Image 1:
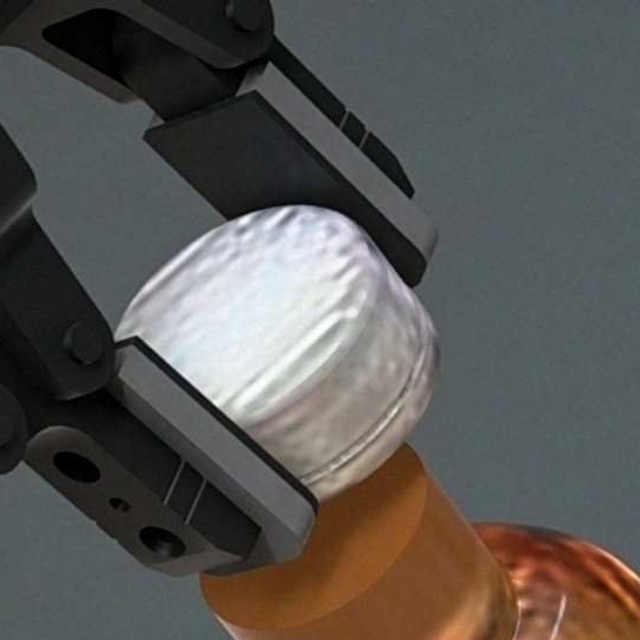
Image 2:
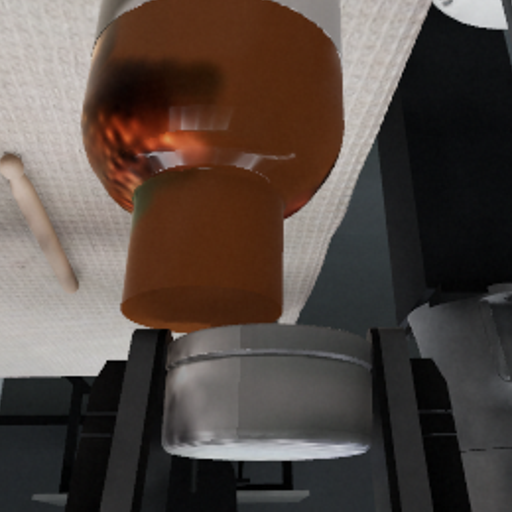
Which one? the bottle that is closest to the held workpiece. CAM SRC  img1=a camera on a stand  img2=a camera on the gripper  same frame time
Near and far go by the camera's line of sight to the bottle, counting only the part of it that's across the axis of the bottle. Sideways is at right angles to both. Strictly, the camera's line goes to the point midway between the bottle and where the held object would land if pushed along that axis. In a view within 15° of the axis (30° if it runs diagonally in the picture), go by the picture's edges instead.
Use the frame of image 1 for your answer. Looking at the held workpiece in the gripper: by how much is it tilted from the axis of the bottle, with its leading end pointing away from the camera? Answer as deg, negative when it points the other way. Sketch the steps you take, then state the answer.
If it were straight, the held workpiece would be seen about 53° from end-on
It's seen about 52° from end-on
Its rear end leans 53 - 52 = 1° closer to the camera, so its leading end points farther from the camera
Answer: +1
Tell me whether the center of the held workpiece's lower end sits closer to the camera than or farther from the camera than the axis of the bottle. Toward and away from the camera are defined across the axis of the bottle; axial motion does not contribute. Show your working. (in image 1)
Image 1: leading end at [303, 404], bottle at [312, 528]
Image 2: leading end at [269, 349], bottle at [202, 312]
Let g be the gap along the axis, d the offset away from image 1's camera, and s the offset to the right in image 1
s ≈ 8.7 mm
In image 1 it looks 13.9 mm out along the axis: 0.79 g + 0.61 d - 0.01 s = 13.9
In image 2 it looks 7.0 mm out along the axis: 0.96 g - 0.24 d + 0.17 s = 7.0
Solving: g = 8.7 mm, d = 11.7 mm
Answer: farther
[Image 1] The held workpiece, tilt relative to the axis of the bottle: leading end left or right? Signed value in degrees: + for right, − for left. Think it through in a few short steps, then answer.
Leading end at [303, 404]
10 mm back along its center line: [268, 355]
If it were straight, that would be at [267, 355]
The difference has a component of 0.5 px right
At about 7.63 px/mm, that's 0.5 / 7.63 = 0.1 mm
Its rear end leans asin(0.1 / 10) = 1° that way, so its leading end points left
Answer: -1
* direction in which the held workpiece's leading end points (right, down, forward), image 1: [0.46, 0.63, 0.62]
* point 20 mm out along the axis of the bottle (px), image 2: [198, 412]
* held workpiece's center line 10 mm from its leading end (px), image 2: [269, 401]
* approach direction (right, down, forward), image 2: [-0.02, -0.87, 0.50]
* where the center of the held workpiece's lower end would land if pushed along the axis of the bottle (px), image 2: [269, 307]
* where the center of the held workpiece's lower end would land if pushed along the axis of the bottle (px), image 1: [334, 446]
